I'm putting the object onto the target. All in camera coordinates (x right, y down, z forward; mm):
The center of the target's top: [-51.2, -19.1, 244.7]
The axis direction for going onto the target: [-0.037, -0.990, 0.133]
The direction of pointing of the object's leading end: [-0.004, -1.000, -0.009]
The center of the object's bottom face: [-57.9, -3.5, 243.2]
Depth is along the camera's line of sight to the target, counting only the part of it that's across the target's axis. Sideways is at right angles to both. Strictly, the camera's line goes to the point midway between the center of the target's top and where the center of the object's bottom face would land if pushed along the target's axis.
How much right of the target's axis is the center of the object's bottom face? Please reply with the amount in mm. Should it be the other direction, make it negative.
-7.0

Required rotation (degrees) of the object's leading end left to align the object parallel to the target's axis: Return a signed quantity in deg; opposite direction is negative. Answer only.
0.0

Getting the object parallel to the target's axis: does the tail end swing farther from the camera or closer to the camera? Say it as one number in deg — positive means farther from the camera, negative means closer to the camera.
-8.4
